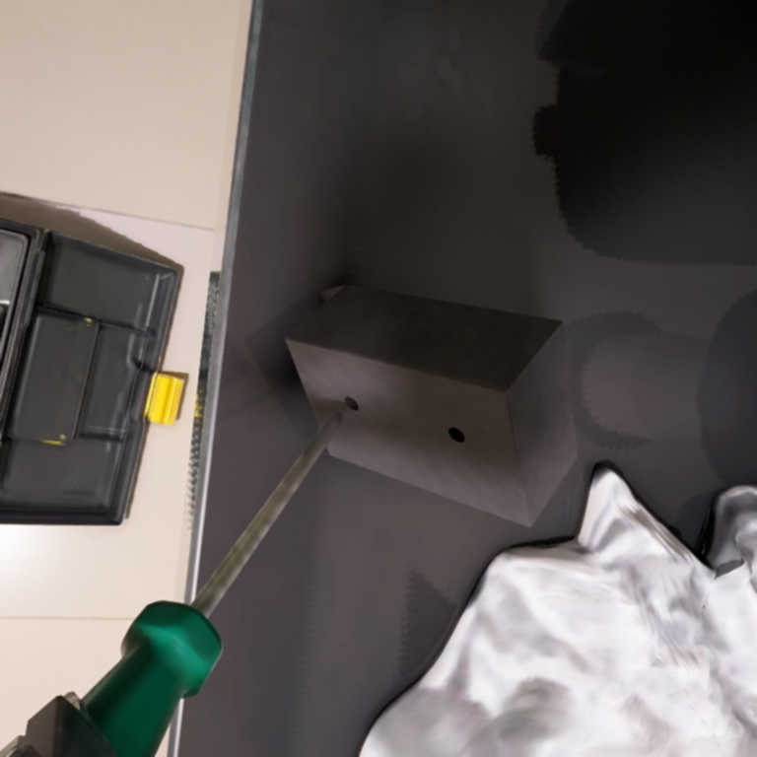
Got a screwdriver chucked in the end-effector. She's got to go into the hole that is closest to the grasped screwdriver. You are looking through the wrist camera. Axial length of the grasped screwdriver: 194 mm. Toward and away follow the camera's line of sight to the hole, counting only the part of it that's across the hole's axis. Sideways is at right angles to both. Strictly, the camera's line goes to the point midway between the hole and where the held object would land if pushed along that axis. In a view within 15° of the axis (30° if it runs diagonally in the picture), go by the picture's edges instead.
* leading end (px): (338, 416)
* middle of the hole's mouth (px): (351, 403)
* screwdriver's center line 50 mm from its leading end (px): (277, 502)
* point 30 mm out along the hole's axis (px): (291, 463)
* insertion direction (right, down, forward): [0.58, -0.59, 0.56]
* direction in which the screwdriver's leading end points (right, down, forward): [0.27, -0.40, 0.88]
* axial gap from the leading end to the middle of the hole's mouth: 6.8 mm
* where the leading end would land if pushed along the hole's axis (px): (351, 403)
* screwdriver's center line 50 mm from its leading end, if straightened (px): (229, 525)

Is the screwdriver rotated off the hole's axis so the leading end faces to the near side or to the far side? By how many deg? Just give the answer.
far side, 27.6°

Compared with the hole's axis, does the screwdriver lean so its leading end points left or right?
left

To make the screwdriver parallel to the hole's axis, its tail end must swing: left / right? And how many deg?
left, 5.3°
